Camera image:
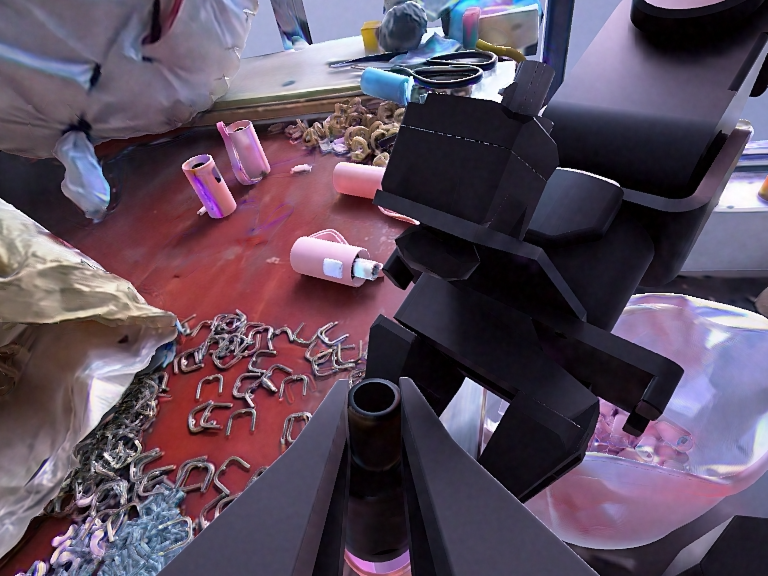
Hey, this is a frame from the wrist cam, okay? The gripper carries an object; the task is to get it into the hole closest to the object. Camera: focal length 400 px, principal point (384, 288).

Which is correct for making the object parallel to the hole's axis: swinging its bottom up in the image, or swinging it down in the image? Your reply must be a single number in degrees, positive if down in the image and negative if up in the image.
-15
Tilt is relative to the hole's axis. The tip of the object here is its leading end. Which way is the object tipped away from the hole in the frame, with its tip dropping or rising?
dropping
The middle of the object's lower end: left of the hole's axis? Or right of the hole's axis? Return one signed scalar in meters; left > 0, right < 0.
0.0004
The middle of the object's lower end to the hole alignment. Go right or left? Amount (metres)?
Right, 0.0004 m
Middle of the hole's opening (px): (382, 521)
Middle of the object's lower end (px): (378, 516)
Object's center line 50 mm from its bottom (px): (374, 404)
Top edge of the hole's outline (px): (382, 476)
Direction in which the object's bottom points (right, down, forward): [0.01, 0.86, 0.51]
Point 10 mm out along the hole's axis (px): (376, 512)
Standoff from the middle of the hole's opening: 0.0051 m
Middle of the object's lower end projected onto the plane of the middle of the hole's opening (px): (380, 521)
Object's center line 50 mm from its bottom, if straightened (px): (337, 454)
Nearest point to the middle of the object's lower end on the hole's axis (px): (379, 516)
